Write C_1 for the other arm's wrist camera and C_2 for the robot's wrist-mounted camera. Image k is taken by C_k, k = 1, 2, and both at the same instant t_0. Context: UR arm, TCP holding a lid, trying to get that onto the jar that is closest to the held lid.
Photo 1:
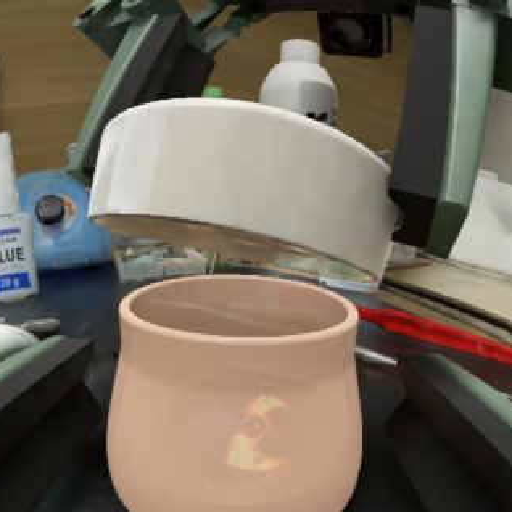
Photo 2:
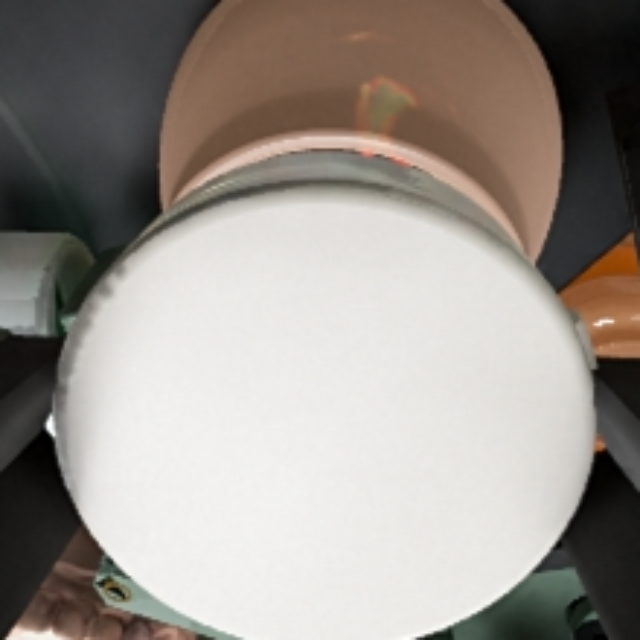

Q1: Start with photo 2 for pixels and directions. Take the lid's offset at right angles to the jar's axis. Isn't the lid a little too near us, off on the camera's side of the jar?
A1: No
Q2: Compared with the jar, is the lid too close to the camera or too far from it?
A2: Too far
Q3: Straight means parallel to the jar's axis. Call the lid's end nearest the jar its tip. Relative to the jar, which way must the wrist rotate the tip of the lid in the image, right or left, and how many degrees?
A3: Right, 3 degrees
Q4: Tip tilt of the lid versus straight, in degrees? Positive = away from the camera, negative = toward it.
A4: +16°
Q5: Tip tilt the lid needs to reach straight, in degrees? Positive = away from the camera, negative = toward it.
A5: -16°
